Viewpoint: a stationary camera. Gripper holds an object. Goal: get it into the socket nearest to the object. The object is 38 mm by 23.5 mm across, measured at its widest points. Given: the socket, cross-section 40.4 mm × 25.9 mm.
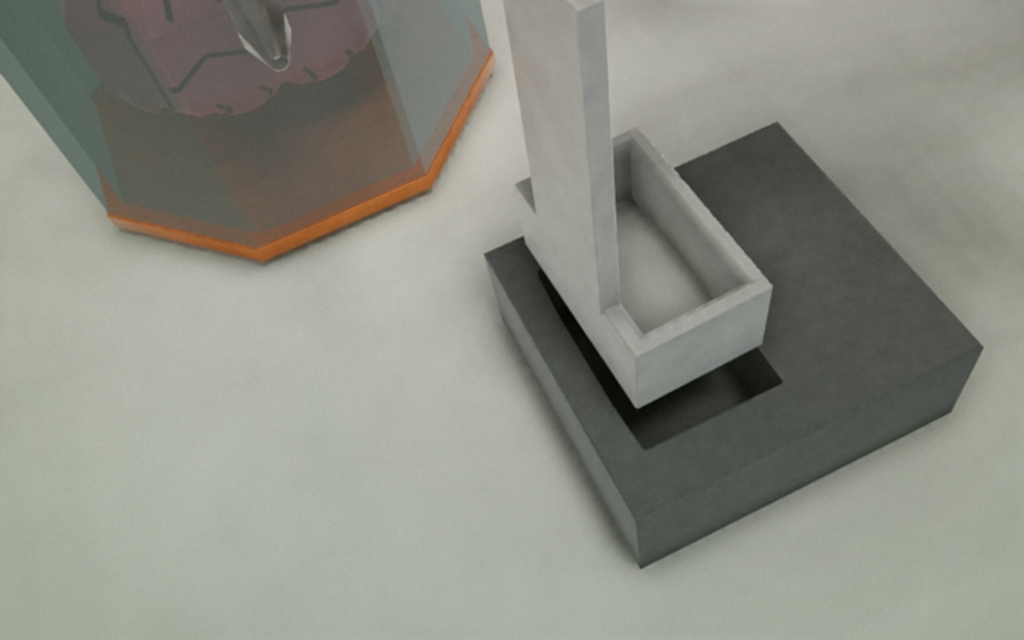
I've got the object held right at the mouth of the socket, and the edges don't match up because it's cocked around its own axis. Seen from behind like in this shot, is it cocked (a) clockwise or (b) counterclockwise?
b
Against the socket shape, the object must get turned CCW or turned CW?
CW
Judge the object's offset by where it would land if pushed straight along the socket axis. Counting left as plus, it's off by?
2 mm
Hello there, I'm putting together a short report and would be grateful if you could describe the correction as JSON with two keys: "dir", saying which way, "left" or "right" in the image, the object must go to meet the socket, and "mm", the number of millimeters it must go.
{"dir": "right", "mm": 2}
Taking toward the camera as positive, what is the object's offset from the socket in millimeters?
-2 mm
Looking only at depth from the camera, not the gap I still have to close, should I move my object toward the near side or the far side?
Toward the near side.
